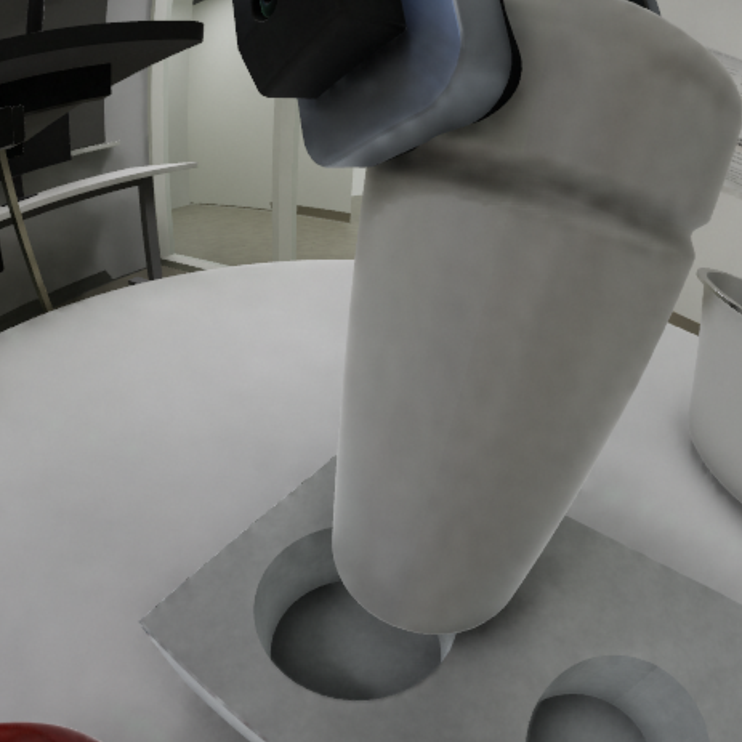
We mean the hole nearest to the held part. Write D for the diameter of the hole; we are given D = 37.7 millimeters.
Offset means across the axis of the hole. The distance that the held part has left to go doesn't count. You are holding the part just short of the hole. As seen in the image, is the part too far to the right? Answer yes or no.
Yes

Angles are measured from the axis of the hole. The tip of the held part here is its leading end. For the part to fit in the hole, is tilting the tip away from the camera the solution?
No

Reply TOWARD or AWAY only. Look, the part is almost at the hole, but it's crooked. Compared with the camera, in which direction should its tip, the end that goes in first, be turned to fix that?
TOWARD

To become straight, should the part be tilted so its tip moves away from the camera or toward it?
It should be tilted so its tip moves toward the camera.

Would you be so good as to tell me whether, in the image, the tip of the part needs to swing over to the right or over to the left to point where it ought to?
It needs to swing 4° over to the right.

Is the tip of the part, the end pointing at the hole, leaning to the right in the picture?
No

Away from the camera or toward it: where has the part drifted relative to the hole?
Away from it

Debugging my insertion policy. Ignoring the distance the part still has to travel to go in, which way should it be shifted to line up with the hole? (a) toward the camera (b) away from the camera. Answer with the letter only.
a
